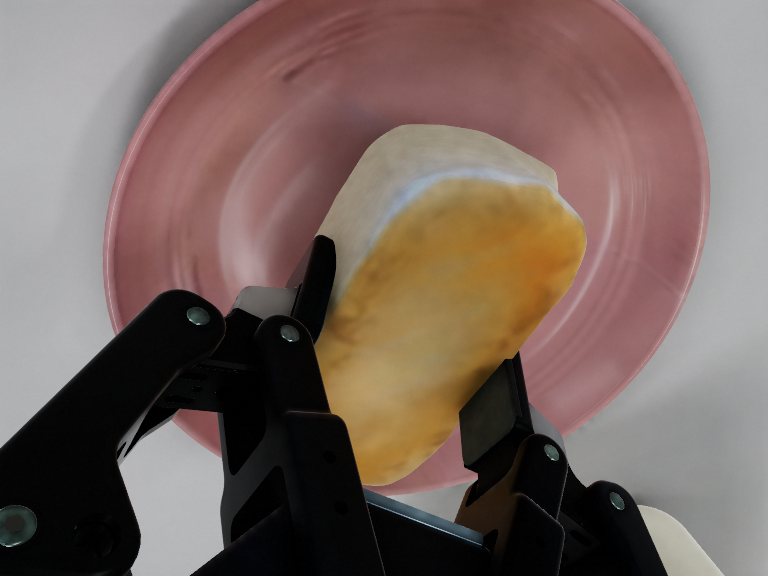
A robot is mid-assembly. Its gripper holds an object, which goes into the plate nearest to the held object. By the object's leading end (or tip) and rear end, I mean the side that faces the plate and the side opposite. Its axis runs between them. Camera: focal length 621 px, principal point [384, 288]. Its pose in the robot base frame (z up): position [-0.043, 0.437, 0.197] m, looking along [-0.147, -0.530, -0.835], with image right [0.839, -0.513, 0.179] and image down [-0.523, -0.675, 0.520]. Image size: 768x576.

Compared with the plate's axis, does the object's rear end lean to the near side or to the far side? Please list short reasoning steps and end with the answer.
Leading end at [388, 280]
30 mm back along its center line: [413, 342]
If it were straight, that would be at [408, 337]
The difference has a component of 6.7 px to the far side
At about 2.89 px/mm, that's 6.7 / 2.89 = 2.3 mm
Its rear end leans asin(2.3 / 30) = 4° that way, so its leading end points to the near side
Answer: far side
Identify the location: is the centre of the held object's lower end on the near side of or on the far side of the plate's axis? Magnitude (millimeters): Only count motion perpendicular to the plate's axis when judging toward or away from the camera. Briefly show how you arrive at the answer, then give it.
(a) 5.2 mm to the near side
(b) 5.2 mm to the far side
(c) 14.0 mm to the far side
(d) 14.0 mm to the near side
Leading end at [388, 280], plate at [427, 290]
Gap along the axis ≈ 6.6 mm
Pushed straight in, it lands at [384, 269]
Its miss has a component of 35.8 px to the near side
Scale that way ≈ 2.56 px/mm
Offset = 35.8 / 2.56 = 14.0 mm
Answer: d
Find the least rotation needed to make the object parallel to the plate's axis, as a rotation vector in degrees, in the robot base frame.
[-5, 0, 0]
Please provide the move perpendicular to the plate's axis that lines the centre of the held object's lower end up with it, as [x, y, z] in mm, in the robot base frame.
[7.5, -15.8, 0.0]
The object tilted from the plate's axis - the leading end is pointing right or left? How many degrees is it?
left, 1°
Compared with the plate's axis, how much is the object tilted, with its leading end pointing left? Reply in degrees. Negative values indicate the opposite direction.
1
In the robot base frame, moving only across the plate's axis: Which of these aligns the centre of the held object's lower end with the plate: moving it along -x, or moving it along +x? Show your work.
Move right ≈ 10.5 mm, along [0.98, -0.20, 0.00]
Move to the far side ≈ 14.0 mm, along [-0.20, -0.98, 0.00]
x: 10.5 × 0.98 + 14.0 × -0.2 = 7.5 mm
Answer: +x
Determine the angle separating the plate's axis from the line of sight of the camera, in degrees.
35°
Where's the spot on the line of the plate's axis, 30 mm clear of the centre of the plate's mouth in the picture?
[452, 344]
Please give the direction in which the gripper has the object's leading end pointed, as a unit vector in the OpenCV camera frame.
[-0.22, -0.57, 0.79]
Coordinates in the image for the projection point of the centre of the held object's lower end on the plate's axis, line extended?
[432, 301]
